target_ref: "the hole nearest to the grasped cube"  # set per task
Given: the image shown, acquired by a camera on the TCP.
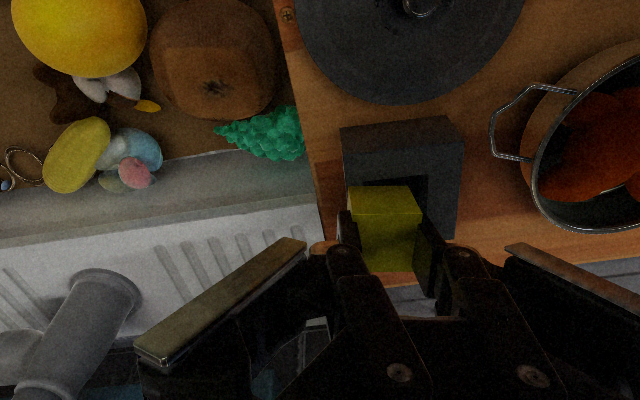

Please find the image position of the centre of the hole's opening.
[395, 204]
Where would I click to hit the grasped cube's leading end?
[376, 212]
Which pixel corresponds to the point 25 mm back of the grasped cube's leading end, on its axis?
[384, 240]
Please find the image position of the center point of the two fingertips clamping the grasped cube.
[380, 228]
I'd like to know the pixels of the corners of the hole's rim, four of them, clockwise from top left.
[362, 181], [428, 174], [426, 226], [366, 232]
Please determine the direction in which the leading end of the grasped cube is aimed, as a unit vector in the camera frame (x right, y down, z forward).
[0.00, -0.45, 0.89]
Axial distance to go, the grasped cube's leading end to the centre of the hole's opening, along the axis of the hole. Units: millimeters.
3.0 mm
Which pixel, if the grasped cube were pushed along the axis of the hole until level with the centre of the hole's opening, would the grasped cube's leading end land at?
[375, 209]
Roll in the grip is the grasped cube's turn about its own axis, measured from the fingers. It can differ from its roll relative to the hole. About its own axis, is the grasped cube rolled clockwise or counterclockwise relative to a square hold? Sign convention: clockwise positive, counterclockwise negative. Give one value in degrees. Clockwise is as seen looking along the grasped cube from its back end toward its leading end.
-2
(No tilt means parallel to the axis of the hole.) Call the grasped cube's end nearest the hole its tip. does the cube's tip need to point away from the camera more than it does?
no
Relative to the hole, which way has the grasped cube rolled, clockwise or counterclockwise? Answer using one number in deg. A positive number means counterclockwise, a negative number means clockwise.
-7
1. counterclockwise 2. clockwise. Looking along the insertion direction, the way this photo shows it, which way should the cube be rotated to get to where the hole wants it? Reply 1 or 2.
1
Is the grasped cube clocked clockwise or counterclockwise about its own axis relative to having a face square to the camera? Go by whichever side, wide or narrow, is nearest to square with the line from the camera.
clockwise
